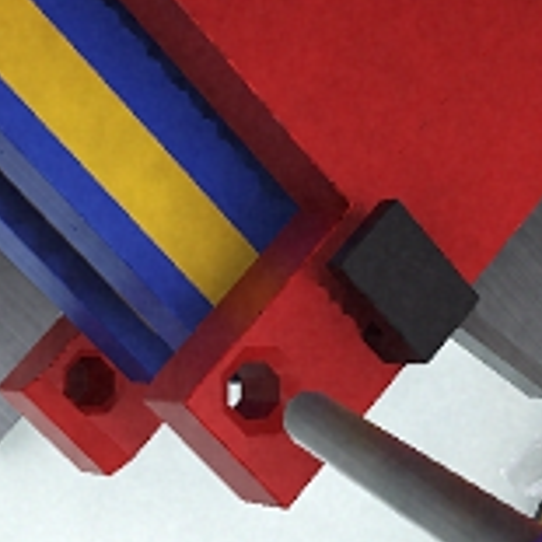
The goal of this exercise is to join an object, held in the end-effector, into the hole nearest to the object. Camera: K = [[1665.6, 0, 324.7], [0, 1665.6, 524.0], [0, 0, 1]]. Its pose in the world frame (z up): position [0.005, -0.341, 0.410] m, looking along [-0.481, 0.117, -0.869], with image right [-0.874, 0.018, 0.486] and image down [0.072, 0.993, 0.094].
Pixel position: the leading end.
(293,407)
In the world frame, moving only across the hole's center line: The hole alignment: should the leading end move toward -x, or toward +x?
-x
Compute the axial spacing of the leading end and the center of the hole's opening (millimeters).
18.4 mm
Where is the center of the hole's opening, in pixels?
(262,391)
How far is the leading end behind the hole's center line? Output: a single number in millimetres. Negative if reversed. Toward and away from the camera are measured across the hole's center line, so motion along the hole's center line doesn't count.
-5.1
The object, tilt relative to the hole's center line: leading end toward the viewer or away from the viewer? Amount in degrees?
Away, 7°
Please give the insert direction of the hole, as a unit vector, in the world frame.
[0.00, 0.00, -1.00]
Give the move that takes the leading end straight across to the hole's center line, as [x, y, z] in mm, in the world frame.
[-5.2, -1.3, 0.0]
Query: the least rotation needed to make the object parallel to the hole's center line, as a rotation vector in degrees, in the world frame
[11, -8, 0]
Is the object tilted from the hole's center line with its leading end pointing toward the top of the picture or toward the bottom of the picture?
Up
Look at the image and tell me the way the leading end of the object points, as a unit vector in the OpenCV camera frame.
[-0.36, -0.29, 0.89]
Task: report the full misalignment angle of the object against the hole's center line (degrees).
13°
